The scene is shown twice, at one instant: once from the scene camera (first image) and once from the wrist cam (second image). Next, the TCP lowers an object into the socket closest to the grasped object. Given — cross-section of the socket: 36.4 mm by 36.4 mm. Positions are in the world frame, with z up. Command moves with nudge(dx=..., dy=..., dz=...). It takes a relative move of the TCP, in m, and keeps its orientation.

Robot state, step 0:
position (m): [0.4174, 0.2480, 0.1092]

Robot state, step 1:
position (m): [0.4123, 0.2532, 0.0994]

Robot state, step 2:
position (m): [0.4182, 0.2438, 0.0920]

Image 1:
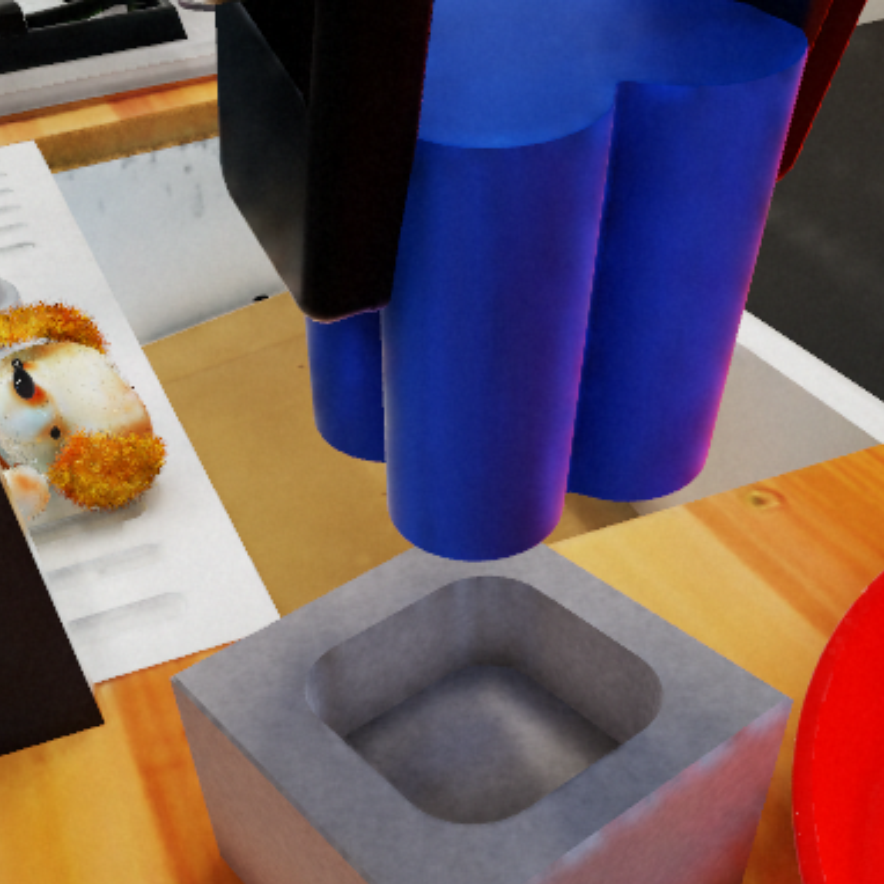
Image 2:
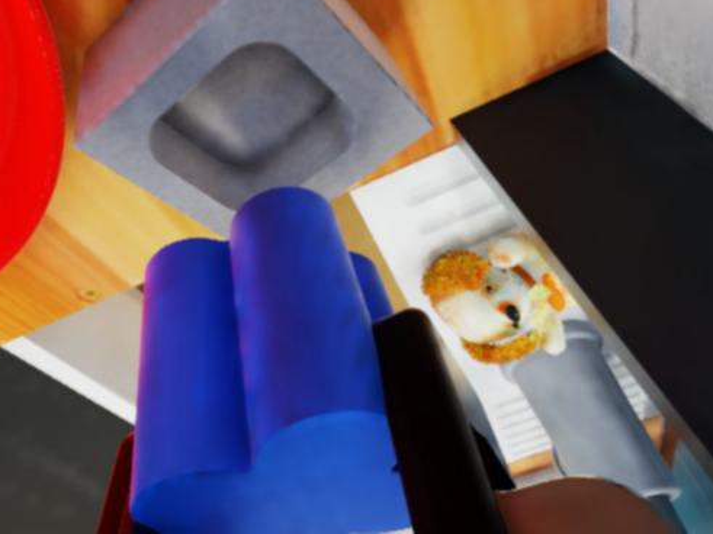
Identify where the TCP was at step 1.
[0.4123, 0.2532, 0.0994]
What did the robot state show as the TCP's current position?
[0.4182, 0.2438, 0.0920]
